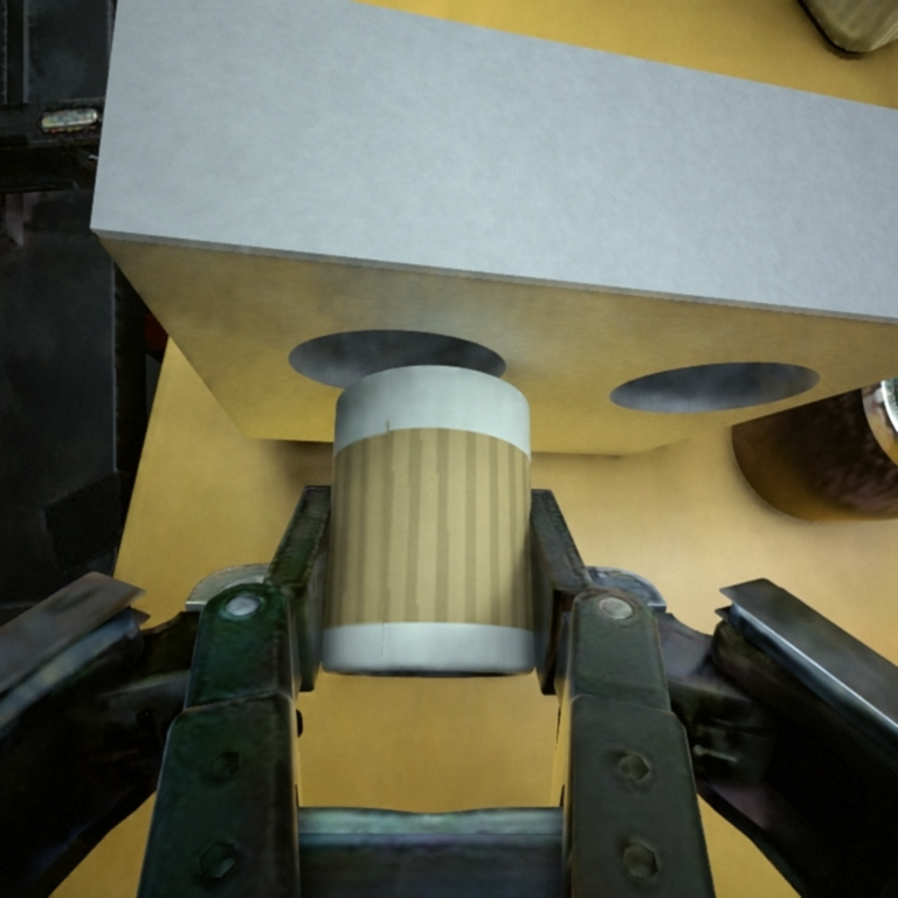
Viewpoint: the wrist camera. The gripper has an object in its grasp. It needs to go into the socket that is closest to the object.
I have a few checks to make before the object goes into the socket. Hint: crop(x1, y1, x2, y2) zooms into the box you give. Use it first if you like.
crop(140, 220, 670, 750)
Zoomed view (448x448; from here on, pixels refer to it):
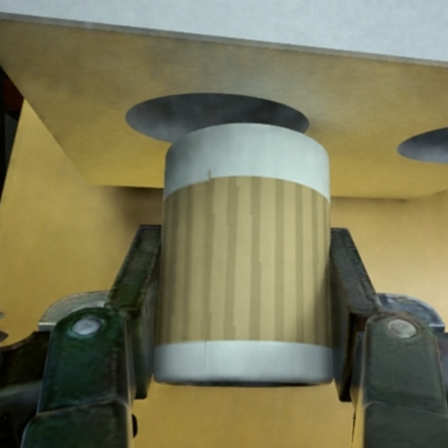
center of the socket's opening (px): [218, 125]
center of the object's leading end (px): [247, 165]
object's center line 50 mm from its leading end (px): [243, 365]
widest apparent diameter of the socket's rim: 184 px
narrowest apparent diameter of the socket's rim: 55 px
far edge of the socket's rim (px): [220, 148]
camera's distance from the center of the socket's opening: 12.2 cm
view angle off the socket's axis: 73°
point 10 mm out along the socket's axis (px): [217, 165]
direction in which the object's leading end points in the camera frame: [0.01, -0.92, 0.39]
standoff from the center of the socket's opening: 7.3 mm
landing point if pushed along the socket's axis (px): [247, 138]
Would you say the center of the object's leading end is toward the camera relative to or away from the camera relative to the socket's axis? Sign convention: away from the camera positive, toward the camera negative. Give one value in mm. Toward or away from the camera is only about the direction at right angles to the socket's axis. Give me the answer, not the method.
10.6
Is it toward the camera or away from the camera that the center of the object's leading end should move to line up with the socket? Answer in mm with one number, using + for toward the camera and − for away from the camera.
10.6
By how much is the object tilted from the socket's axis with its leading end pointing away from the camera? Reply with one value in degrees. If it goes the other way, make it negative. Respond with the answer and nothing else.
14
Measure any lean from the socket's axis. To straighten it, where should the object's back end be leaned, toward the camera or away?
It should be leaned away from the camera.
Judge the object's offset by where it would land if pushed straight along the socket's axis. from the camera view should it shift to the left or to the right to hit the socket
to the left
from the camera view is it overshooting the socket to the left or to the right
to the right
